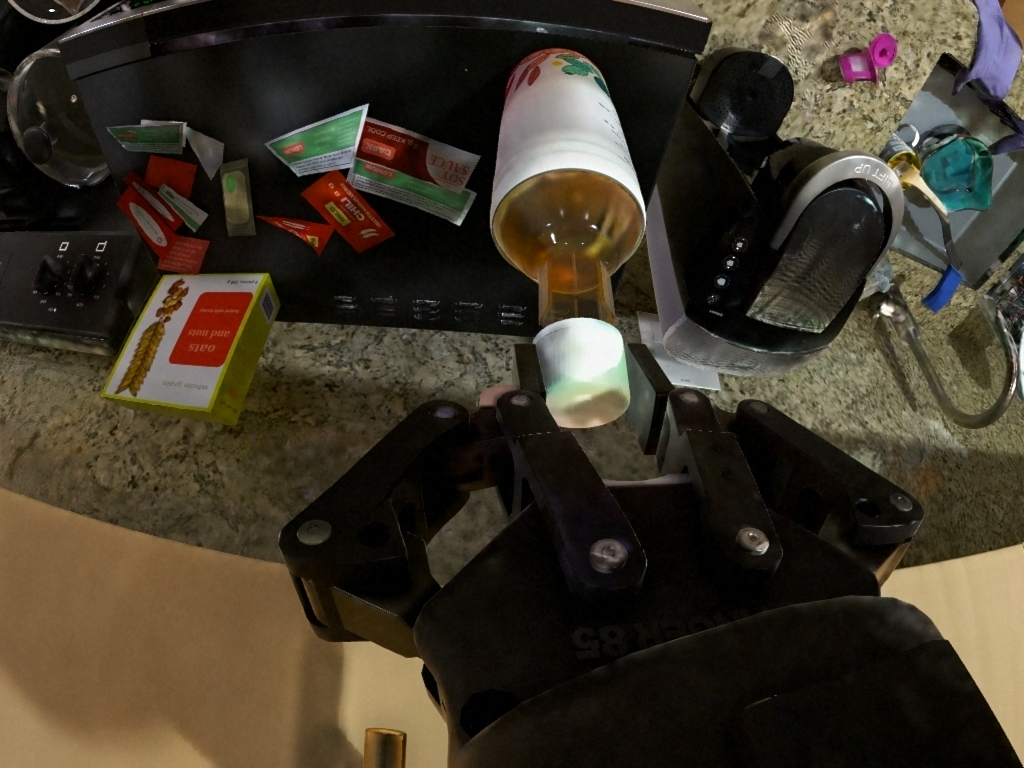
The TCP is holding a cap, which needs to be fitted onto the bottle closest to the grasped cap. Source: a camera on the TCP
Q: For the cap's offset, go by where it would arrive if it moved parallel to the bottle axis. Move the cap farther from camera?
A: No
